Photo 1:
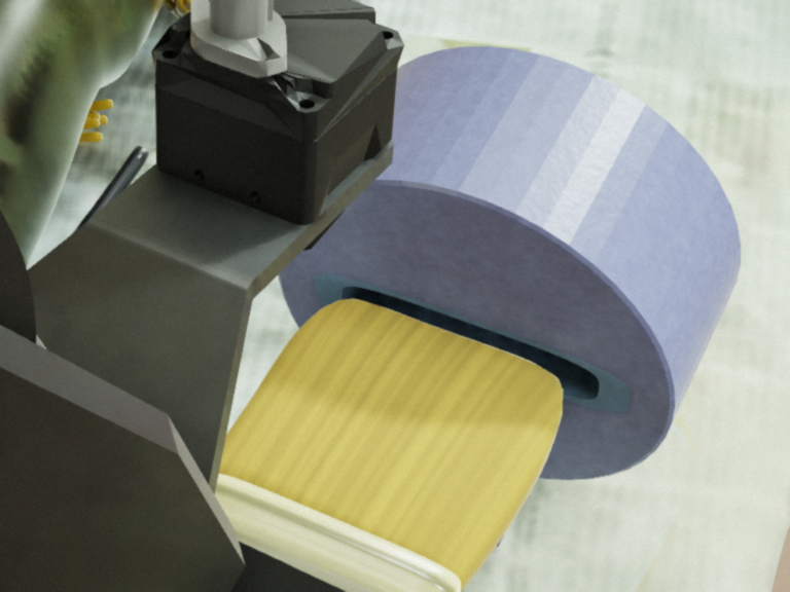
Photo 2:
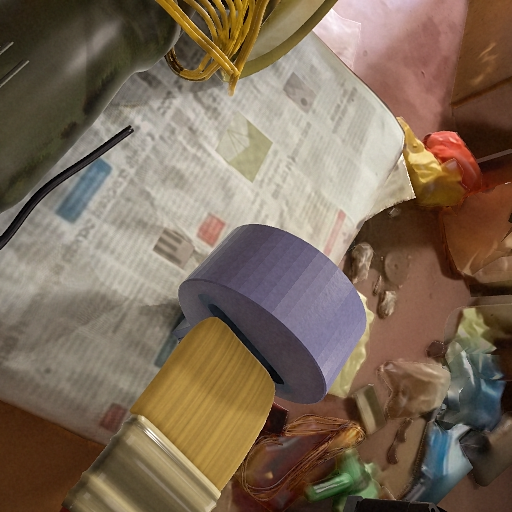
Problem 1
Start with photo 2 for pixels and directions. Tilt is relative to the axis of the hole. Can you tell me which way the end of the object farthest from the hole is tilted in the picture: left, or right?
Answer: Right
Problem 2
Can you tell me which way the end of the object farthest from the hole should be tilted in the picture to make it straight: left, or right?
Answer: Left
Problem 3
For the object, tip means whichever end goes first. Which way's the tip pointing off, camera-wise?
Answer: Away from the camera.
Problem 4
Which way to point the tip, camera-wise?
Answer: Toward the camera.
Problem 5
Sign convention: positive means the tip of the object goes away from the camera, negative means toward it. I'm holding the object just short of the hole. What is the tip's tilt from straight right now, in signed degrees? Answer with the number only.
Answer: 7
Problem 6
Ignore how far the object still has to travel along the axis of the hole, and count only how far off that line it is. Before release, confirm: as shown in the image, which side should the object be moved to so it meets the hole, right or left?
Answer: Left
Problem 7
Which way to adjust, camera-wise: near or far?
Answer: Far.
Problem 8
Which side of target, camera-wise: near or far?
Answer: Near.
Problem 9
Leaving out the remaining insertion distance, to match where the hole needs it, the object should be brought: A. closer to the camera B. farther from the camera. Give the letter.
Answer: B
